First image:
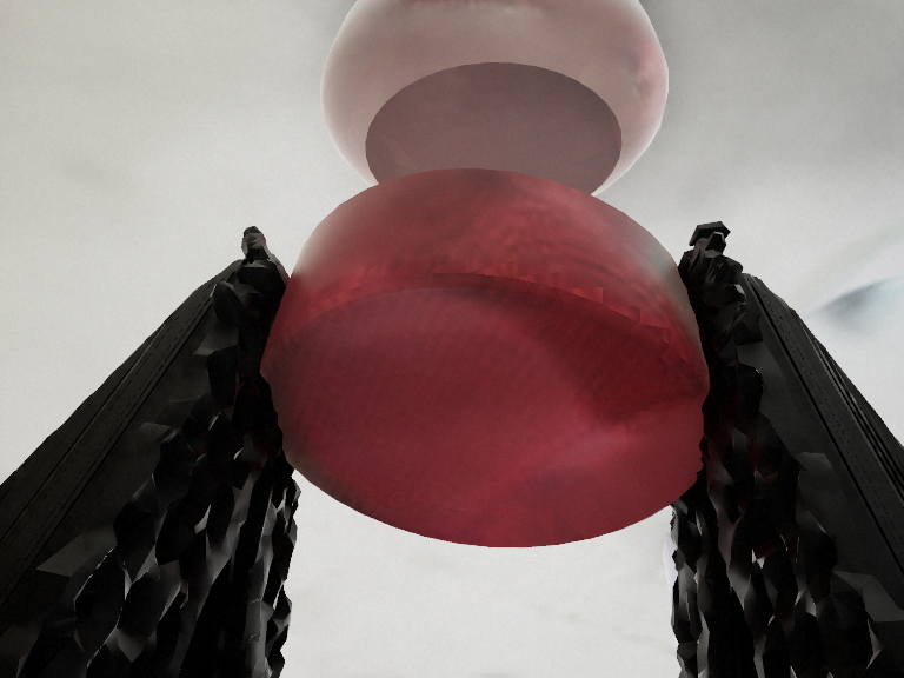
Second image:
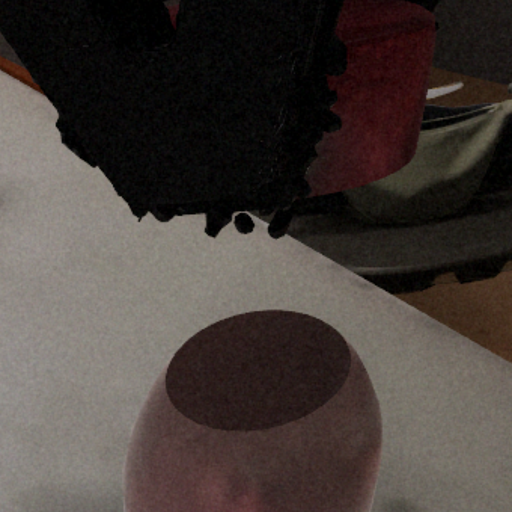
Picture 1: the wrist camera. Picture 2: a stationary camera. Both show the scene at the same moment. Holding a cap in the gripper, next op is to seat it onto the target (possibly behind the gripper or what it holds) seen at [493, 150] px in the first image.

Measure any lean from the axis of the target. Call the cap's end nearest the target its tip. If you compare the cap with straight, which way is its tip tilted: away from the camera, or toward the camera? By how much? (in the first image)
Away from the camera, 2 degrees

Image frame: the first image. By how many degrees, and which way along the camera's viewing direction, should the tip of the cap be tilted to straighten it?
2° toward the camera

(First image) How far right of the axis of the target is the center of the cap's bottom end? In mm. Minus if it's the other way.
-0.5

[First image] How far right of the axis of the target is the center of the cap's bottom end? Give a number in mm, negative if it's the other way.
-0.5

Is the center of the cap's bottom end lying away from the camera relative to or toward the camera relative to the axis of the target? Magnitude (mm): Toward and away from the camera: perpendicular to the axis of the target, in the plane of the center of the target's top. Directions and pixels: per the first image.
Away, 0.5 mm

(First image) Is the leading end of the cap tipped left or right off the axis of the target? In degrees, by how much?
Right, 4°
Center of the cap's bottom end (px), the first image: [489, 318]
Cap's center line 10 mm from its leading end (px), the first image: [480, 401]
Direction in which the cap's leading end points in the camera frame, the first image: [0.10, -0.66, 0.74]
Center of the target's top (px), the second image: [256, 365]
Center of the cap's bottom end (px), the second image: [257, 150]
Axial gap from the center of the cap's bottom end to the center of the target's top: 26.7 mm
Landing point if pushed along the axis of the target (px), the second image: [253, 362]
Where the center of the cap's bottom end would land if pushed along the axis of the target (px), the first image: [488, 154]
